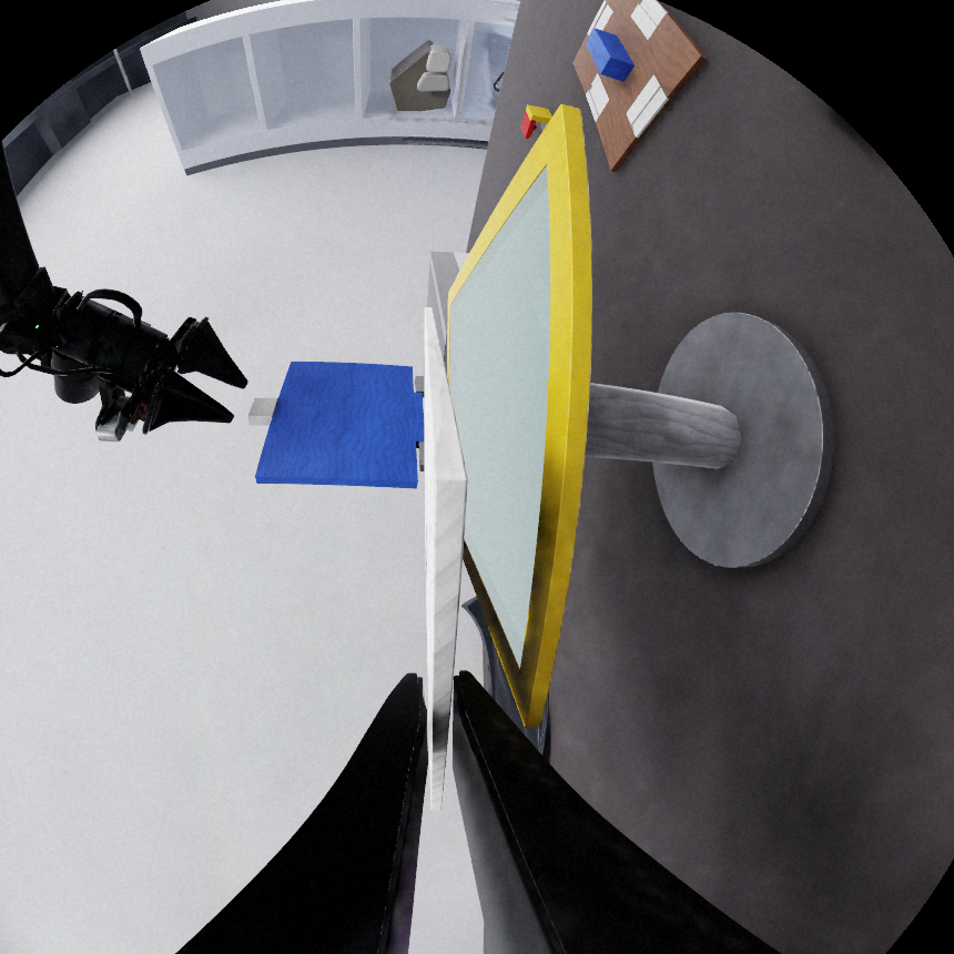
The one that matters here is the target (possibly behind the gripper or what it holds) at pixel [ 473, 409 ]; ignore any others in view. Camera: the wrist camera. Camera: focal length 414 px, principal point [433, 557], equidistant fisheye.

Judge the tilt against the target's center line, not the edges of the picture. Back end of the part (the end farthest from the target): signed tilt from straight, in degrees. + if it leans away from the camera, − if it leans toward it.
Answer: 3°
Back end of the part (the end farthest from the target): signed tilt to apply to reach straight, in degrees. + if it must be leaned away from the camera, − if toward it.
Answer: -3°
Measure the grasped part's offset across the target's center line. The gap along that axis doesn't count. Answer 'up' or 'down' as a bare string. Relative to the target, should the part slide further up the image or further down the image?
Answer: up
